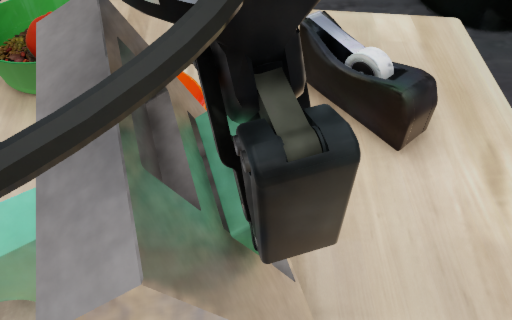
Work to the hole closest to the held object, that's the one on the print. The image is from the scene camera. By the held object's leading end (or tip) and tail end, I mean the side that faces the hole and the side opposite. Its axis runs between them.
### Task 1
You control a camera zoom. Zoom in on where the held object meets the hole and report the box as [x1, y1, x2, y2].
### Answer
[10, 10, 320, 320]
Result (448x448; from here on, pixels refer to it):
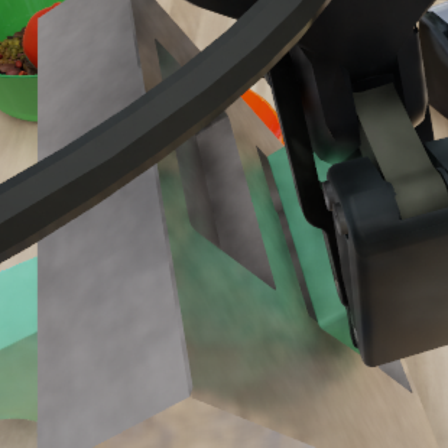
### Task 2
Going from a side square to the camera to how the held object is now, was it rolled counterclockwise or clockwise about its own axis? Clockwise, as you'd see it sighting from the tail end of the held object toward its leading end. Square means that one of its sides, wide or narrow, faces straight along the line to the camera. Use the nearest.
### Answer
clockwise
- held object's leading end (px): (315, 256)
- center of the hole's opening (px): (305, 245)
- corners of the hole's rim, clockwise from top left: (255, 144), (305, 197), (359, 353), (306, 314)
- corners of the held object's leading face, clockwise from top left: (264, 156), (313, 204), (369, 361), (317, 328)
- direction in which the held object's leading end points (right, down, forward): [-0.86, 0.48, 0.18]
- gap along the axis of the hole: 2 mm
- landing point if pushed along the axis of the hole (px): (310, 258)
